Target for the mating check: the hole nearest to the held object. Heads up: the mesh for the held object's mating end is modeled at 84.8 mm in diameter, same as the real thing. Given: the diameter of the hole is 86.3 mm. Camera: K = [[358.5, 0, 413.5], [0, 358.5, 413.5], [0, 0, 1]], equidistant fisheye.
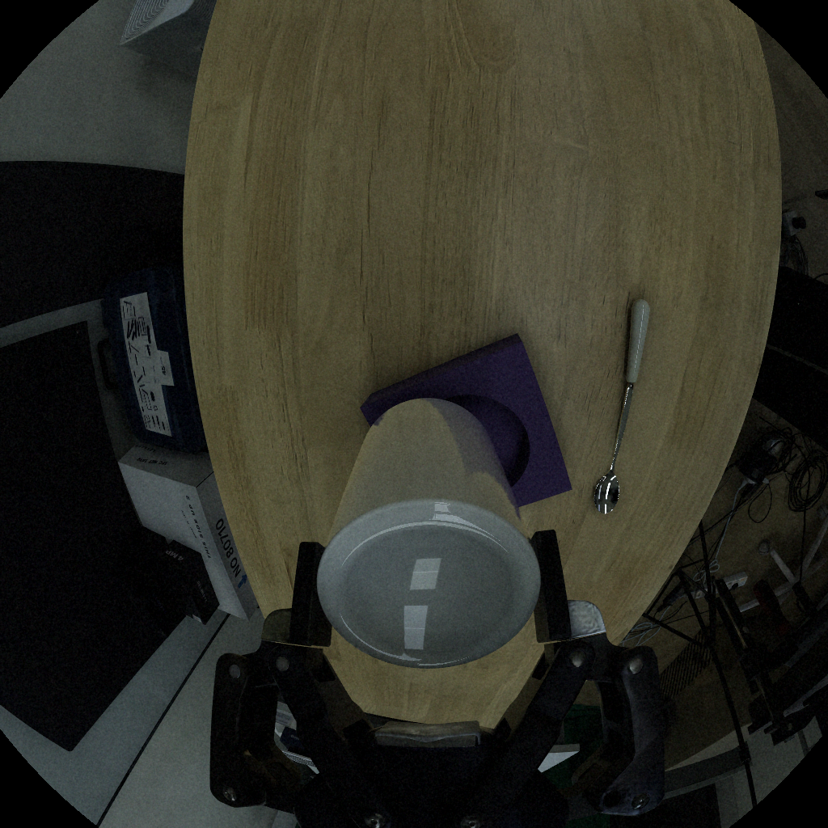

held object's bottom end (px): [427, 465]
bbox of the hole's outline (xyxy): [409, 395, 529, 501]
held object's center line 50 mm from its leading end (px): [428, 498]
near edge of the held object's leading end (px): [435, 397]
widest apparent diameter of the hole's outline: 121 px
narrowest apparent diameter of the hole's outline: 106 px
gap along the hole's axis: 31.5 mm
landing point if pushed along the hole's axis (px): [433, 441]
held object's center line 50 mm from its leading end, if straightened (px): [414, 516]
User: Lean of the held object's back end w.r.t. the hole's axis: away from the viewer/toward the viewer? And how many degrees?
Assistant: toward, 14°
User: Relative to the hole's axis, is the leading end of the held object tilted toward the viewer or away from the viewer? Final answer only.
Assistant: away
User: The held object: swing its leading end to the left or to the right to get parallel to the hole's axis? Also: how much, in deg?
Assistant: right, 6°
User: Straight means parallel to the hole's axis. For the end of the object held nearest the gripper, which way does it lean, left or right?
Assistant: right
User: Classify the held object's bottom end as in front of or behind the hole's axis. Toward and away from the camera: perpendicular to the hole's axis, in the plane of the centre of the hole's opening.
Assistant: in front
